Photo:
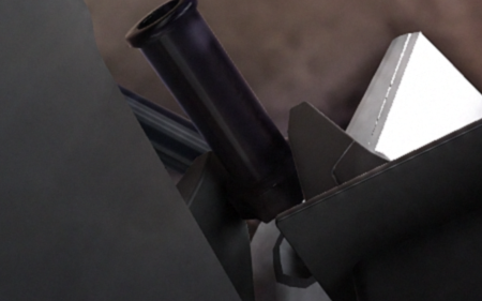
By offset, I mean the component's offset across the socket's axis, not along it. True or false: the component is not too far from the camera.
False
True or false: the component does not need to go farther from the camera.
True
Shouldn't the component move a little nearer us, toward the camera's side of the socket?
Yes
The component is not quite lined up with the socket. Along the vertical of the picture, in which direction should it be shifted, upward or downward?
Downward
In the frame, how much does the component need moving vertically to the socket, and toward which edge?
2.4 mm, toward the bottom edge
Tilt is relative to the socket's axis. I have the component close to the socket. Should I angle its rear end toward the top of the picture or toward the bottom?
Bottom
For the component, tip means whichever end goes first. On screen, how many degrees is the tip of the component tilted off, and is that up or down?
14°, down
